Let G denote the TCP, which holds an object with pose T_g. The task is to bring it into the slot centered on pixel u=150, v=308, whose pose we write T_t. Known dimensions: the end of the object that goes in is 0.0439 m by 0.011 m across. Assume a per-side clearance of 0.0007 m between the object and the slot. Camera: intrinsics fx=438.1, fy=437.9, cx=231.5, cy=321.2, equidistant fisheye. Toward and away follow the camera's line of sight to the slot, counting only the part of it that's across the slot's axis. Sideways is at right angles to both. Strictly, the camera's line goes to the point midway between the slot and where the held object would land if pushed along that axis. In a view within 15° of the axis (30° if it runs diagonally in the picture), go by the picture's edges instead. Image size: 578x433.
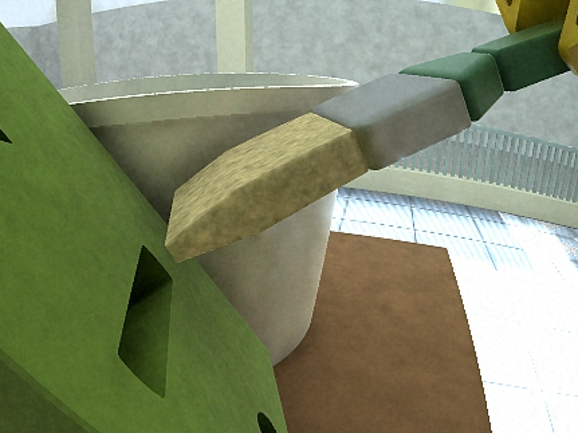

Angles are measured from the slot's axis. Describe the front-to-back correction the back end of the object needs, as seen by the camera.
Leaning toward the camera

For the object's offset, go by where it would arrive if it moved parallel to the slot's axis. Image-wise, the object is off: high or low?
High

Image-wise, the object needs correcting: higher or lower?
Lower

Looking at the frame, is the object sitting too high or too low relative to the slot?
Too high

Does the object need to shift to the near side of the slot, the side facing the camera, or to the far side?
near

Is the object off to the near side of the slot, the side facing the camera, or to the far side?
far

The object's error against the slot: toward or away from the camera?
Away

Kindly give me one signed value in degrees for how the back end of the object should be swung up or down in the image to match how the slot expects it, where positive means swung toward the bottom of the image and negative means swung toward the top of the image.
-5°
